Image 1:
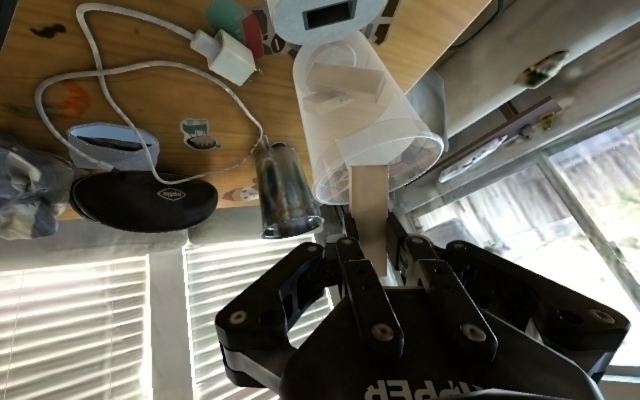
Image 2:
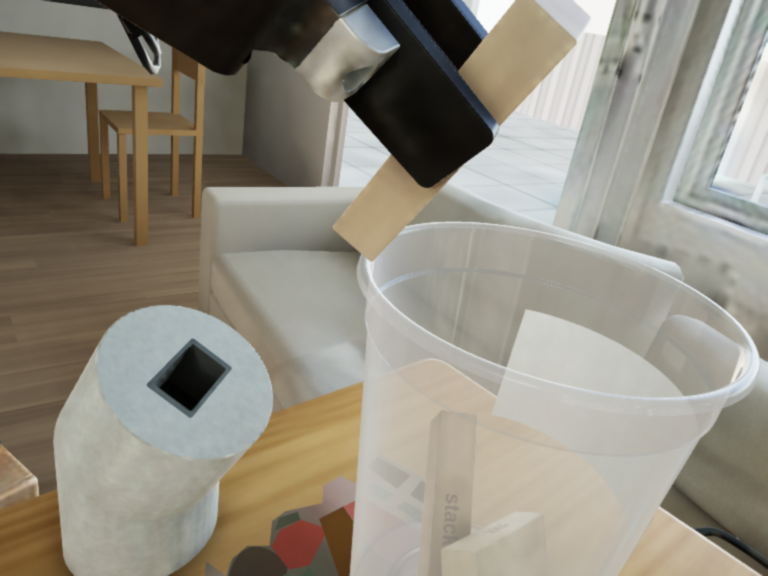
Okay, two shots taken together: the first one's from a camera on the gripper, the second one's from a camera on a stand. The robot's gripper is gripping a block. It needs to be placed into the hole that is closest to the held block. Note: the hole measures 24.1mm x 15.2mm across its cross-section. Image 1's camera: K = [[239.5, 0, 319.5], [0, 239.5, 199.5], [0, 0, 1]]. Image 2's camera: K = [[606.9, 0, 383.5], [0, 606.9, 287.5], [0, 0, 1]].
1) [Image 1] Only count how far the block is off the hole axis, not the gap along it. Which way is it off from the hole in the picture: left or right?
Right
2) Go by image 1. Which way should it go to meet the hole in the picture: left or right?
Left
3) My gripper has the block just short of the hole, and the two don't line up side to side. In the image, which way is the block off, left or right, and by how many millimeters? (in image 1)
Right, 6.4 mm
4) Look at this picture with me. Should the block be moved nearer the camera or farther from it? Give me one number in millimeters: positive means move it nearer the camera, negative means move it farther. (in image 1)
+15.6 mm
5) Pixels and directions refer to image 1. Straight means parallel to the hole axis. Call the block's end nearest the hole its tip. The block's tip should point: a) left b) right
a
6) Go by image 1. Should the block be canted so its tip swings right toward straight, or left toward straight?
Left
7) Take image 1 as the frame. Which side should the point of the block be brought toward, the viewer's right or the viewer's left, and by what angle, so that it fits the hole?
The viewer's left, 10°
